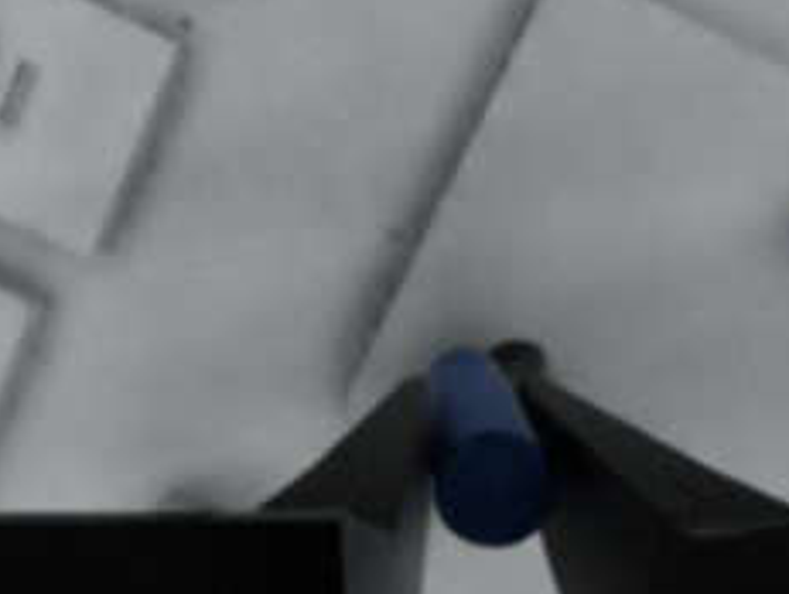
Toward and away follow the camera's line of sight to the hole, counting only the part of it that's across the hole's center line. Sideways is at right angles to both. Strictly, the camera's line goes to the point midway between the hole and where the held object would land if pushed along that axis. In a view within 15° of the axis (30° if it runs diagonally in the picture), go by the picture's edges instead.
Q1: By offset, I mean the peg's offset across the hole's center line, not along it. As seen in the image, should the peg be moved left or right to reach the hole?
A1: Right
